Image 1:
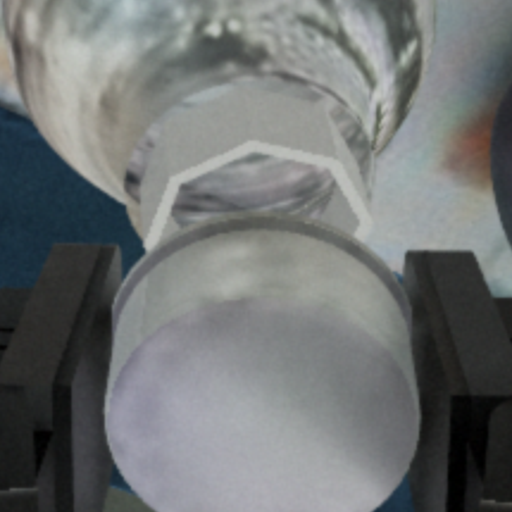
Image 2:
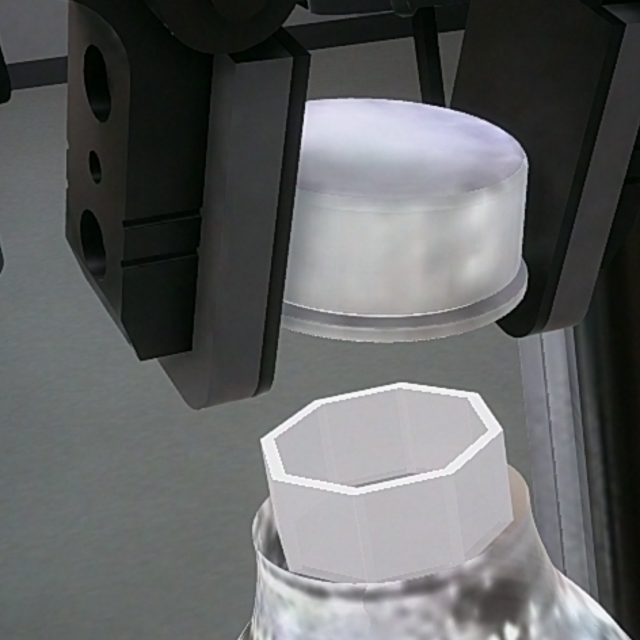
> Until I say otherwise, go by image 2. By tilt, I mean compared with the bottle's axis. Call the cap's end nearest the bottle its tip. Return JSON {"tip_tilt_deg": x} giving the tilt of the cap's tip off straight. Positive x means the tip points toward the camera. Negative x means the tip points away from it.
{"tip_tilt_deg": -5}
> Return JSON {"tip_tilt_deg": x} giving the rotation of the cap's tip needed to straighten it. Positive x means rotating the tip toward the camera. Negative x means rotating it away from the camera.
{"tip_tilt_deg": 5}
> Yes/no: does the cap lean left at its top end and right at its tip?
no
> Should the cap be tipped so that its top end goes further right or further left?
left
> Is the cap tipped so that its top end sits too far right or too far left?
right
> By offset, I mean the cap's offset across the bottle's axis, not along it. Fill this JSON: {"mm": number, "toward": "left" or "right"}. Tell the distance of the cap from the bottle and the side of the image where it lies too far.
{"mm": 2, "toward": "right"}
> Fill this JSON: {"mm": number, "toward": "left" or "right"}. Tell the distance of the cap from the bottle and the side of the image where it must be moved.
{"mm": 2, "toward": "left"}
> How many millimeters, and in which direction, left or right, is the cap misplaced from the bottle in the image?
2 mm, right
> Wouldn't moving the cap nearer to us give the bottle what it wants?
Yes
